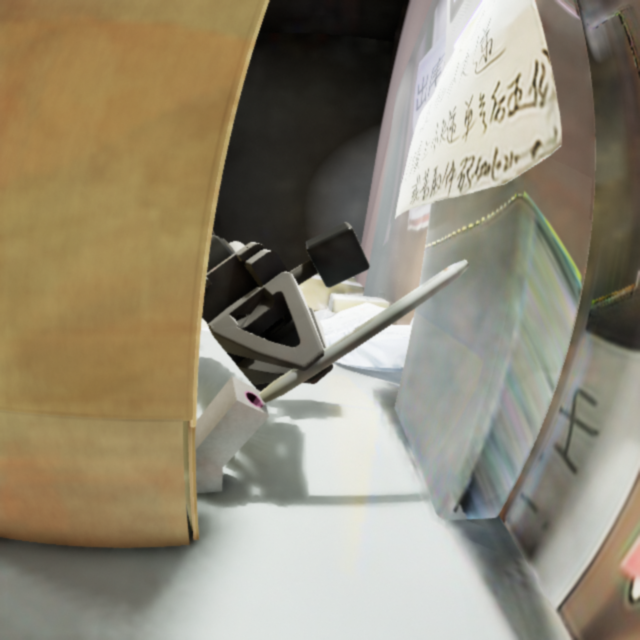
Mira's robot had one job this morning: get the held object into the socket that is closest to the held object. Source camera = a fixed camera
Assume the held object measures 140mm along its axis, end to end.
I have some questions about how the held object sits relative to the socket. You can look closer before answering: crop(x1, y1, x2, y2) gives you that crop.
crop(240, 320, 340, 420)
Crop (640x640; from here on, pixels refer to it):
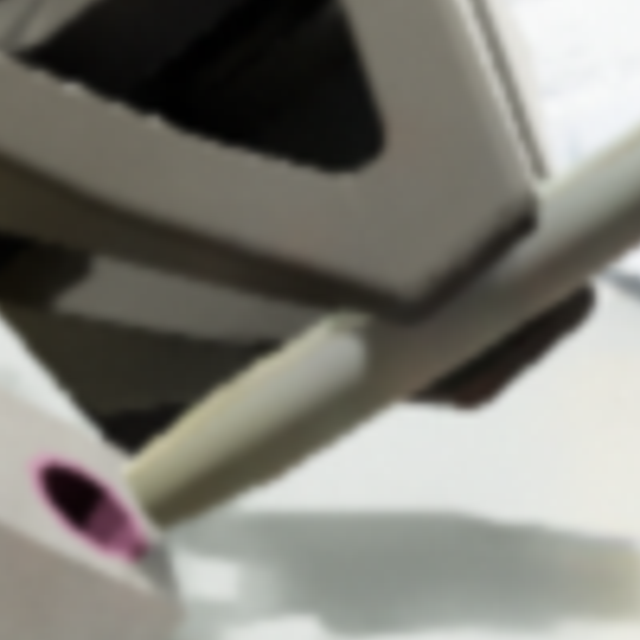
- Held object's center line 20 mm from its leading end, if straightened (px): [291, 327]
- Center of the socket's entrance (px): [88, 507]
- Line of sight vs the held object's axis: 79°
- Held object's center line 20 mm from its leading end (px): [343, 373]
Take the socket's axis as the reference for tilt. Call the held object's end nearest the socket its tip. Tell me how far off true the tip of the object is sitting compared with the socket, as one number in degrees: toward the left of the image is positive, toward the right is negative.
17°
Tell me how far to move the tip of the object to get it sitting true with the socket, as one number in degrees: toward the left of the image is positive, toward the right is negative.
-17°
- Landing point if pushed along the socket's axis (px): [115, 532]
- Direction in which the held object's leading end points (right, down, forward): [-0.84, 0.54, -0.08]
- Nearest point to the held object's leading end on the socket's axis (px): [117, 473]
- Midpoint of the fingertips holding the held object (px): [506, 307]
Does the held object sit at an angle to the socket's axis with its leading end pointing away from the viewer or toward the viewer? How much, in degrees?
11° toward
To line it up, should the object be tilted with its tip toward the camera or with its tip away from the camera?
Tilt it 11° with its tip away from the camera.
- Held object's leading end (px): [143, 499]
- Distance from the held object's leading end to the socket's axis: 3.1 mm
